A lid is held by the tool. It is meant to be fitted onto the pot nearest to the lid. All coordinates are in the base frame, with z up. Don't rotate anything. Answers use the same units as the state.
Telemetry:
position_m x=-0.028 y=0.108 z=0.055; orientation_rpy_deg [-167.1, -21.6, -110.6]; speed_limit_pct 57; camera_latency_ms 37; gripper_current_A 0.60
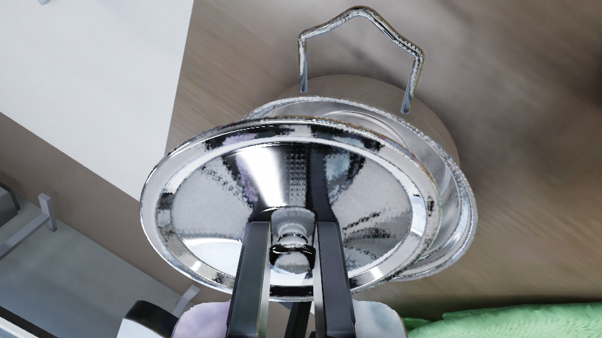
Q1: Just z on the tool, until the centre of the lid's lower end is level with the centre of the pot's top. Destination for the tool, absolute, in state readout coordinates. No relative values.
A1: x=-0.028 y=0.108 z=0.035

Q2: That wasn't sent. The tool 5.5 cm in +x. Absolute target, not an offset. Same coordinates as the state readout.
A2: x=0.027 y=0.108 z=0.055
